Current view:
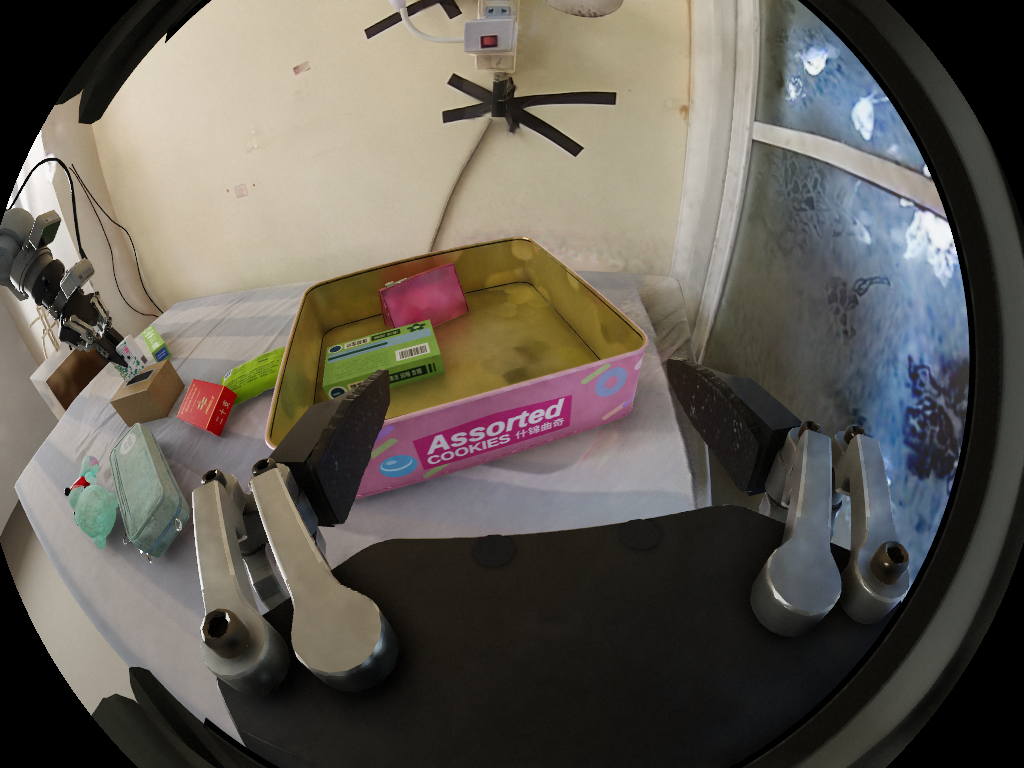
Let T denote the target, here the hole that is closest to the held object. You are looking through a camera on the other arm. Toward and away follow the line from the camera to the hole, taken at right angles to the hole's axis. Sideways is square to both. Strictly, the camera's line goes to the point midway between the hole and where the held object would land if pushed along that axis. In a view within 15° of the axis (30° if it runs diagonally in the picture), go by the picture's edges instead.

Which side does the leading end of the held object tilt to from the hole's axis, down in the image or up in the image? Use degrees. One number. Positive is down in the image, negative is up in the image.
-6
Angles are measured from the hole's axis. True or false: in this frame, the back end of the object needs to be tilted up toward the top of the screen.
True
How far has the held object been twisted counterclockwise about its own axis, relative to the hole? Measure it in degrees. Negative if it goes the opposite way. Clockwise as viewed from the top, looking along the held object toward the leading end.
+5
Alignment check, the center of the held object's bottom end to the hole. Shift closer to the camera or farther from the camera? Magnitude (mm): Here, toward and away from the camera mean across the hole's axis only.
Can't tell exactly from this view: probably between 15 mm closer and 6 mm farther. I'd look again from closer, or from another side.
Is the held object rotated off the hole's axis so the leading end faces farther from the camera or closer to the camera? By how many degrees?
Closer, 9 degrees
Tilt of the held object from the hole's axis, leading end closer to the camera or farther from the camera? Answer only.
Closer
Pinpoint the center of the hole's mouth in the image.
(139, 377)
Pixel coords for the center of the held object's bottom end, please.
(138, 372)
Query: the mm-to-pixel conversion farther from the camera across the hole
0.2
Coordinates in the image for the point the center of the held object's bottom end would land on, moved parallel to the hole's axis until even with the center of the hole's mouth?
(140, 377)
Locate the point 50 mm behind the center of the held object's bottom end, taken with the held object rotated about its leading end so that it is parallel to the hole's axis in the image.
(120, 344)
